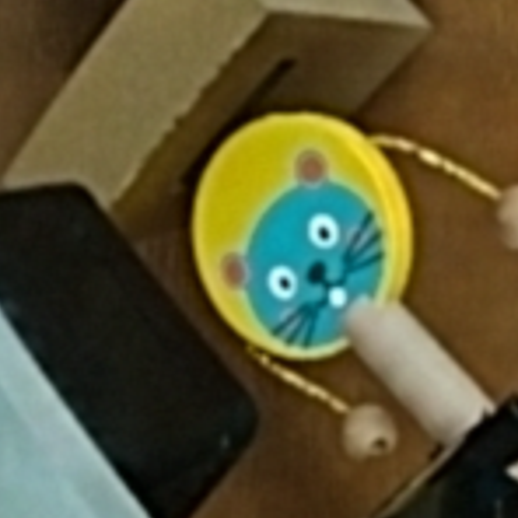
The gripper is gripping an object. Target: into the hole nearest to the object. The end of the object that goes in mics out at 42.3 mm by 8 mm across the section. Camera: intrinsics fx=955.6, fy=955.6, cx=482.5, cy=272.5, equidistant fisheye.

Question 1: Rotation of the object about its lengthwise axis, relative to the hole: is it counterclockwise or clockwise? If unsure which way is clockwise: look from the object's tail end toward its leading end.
Counterclockwise

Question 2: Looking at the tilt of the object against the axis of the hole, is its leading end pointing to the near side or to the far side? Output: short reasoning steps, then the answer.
If it were straight, the object would be seen about 73° from end-on
It's seen about 65° from end-on
Its tail end leans 73 - 65 = 8° to the near side, so its leading end points to the far side
=> Far side

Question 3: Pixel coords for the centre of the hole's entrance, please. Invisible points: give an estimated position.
(230, 127)

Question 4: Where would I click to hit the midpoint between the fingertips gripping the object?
(500, 442)

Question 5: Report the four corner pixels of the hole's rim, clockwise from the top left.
(281, 58), (299, 58), (186, 189), (166, 194)

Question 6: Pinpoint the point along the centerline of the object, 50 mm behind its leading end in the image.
(372, 319)

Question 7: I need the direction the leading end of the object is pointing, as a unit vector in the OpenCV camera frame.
[-0.68, -0.71, 0.16]

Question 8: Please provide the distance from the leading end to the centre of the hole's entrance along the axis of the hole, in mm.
4.5 mm

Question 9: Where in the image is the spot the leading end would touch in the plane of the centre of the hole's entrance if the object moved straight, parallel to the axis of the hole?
(211, 140)

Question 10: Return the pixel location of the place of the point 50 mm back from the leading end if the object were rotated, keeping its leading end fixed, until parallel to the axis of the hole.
(372, 325)
